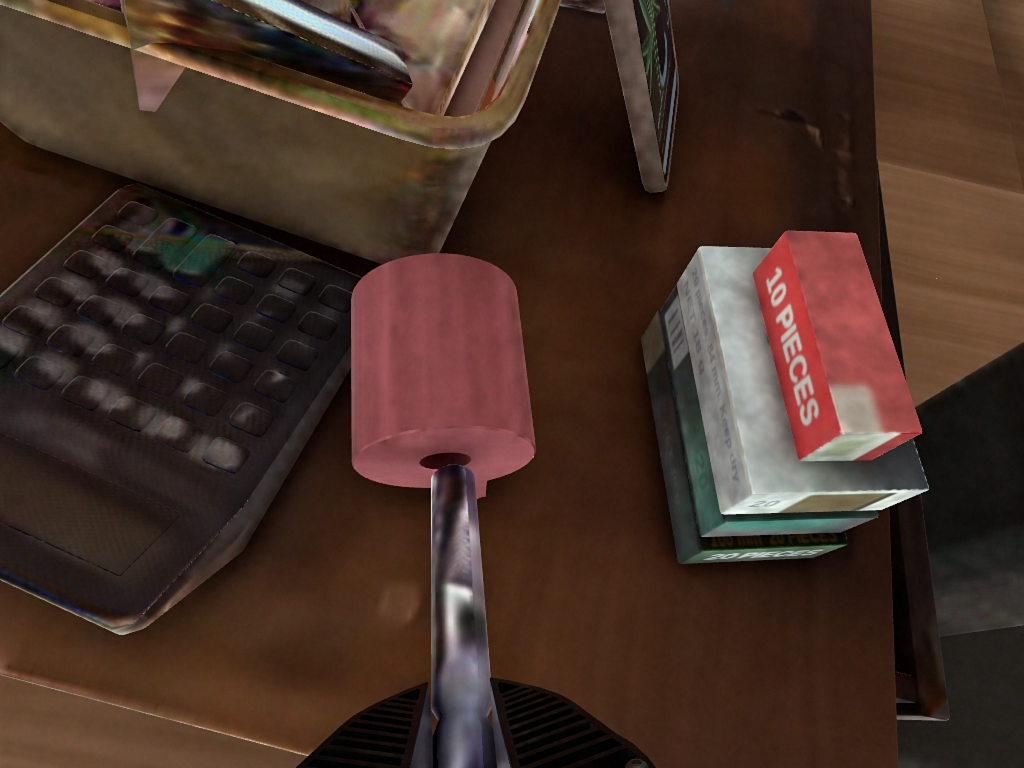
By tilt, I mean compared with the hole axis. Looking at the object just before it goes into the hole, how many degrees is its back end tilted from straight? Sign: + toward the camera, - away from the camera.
+21°
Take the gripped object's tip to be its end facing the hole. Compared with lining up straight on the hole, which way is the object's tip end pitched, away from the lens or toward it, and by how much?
Away from the lens, 21°
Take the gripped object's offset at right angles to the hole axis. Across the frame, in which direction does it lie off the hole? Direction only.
right
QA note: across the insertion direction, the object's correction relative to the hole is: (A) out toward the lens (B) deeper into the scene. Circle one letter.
B
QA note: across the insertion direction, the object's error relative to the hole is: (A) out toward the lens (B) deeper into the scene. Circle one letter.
A
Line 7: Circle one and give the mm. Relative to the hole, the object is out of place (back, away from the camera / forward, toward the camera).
Forward, toward the camera, 1.8 mm
